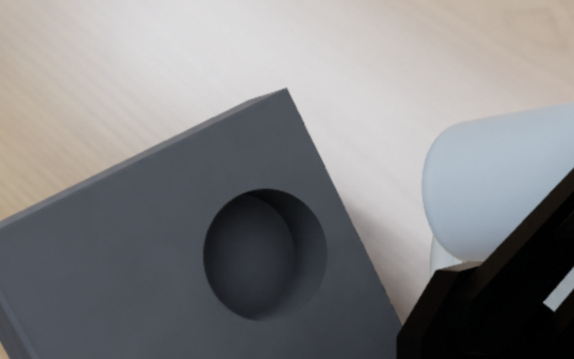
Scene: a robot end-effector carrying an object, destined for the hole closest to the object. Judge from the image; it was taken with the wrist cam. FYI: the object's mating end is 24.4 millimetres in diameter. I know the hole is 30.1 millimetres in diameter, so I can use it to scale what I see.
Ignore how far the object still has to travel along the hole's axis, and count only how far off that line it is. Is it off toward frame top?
Yes

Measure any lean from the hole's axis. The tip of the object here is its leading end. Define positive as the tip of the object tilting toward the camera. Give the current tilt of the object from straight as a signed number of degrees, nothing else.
17

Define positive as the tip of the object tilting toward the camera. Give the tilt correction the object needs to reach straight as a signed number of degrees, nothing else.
-17

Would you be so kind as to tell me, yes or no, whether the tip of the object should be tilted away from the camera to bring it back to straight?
Yes

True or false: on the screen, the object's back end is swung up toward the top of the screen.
True

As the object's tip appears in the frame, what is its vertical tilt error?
Tip tilted down

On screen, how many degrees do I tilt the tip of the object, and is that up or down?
2°, up
